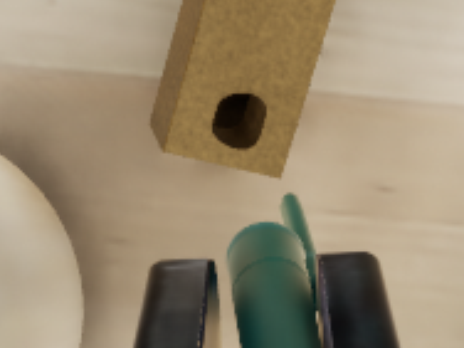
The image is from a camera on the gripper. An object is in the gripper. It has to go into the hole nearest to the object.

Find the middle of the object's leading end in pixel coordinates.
[288, 201]
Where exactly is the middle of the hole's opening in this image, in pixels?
[239, 120]
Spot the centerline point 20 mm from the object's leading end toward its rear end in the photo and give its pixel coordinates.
[300, 257]
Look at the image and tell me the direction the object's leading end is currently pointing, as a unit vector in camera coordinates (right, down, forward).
[-0.10, -0.38, 0.92]
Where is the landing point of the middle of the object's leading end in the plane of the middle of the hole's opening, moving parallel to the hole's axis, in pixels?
[244, 140]
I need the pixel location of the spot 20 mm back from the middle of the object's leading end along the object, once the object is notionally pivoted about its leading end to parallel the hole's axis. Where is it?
[325, 251]
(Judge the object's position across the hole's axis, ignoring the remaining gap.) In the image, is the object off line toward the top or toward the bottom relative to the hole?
Toward the bottom
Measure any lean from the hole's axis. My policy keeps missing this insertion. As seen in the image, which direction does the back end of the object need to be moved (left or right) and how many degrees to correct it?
Right, 9.1 degrees
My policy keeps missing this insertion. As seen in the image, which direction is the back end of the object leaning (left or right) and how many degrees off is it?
Left, 9.1 degrees
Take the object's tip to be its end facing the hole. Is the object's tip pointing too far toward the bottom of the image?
No
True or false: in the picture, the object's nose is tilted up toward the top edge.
True
